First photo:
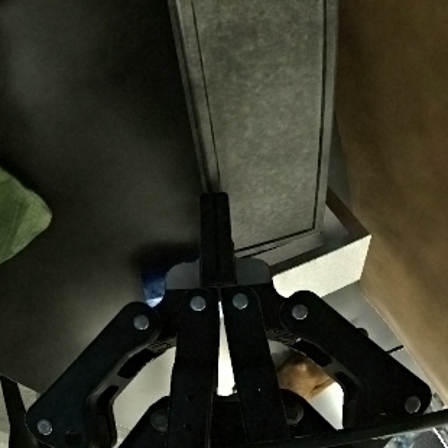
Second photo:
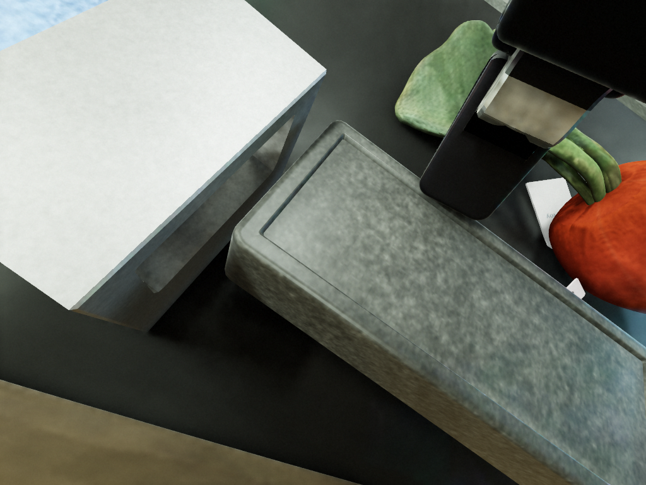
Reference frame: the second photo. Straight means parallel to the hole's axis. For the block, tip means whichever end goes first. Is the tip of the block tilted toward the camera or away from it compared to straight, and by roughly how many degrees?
Away from the camera, 2°
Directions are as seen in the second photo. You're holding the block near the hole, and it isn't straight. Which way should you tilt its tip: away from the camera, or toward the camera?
toward
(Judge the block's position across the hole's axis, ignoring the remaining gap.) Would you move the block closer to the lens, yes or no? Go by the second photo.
Yes
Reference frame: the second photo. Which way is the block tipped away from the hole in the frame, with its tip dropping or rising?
dropping
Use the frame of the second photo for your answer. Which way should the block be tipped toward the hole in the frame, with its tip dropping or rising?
rising
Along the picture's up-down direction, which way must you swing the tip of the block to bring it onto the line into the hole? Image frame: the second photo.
Upward
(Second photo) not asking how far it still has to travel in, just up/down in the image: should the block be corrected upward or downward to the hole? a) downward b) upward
a
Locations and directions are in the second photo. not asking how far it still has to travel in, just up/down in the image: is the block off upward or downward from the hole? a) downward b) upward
b
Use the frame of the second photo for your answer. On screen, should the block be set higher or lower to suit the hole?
lower
